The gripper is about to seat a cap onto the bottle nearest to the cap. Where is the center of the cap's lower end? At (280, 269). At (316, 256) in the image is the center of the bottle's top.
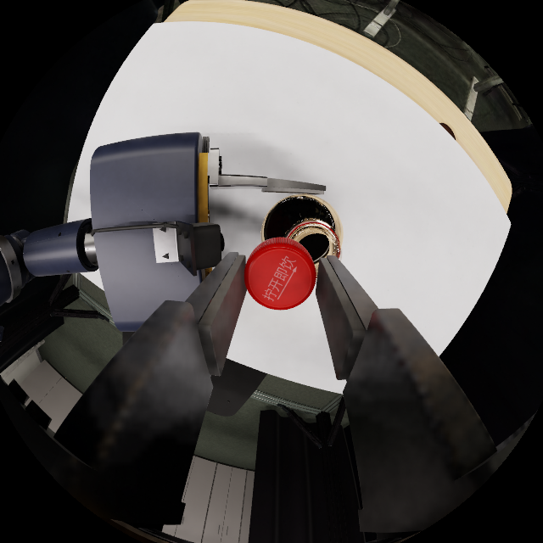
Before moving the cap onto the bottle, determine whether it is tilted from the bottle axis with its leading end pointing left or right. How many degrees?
Right, 0.5 degrees
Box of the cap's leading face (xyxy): [247, 236, 312, 299]
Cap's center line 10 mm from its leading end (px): (280, 277)
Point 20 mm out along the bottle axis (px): (325, 270)
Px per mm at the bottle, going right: 2.1
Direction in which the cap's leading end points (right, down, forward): [0.04, -0.33, 0.94]
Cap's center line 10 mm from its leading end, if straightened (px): (280, 277)
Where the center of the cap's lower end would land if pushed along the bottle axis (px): (280, 266)
